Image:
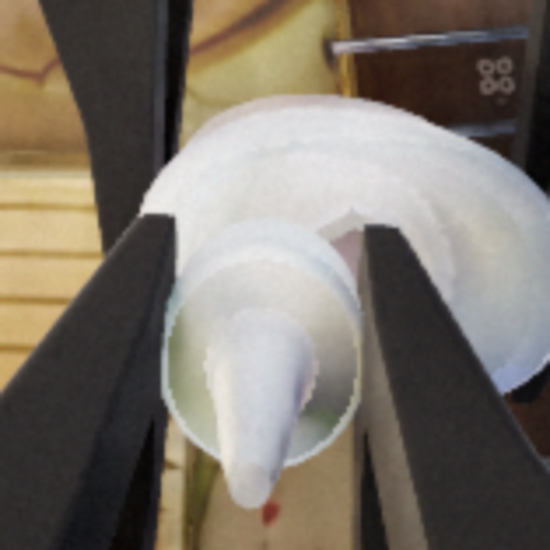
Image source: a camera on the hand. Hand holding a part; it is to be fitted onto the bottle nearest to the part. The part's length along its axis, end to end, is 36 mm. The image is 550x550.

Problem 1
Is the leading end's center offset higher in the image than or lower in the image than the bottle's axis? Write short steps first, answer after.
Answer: Leading end at (265, 320), bottle at (359, 285)
Gap along the axis ≈ 4.0 mm
Pushed straight on, it lands at (266, 311)
Its miss has a component of 25.5 px toward the bottom of the picture
Scale that way ≈ 12.32 px/mm
Offset = 25.5 / 12.32 = 2.1 mm
Answer: Lower
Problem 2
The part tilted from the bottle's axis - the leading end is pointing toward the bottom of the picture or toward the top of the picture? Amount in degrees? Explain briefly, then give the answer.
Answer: Leading end at (265, 320)
30 mm back along its center line: (253, 451)
If it were straight, that would be at (258, 415)
The difference has a component of 36.1 px toward the bottom of the picture
At about 18.07 px/mm, that's 36.1 / 18.07 = 2.0 mm
Its tail end leans asin(2.0 / 30) = 4° that way, so its leading end points toward the top of the picture
Answer: Up, 4°
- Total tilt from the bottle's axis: 4°
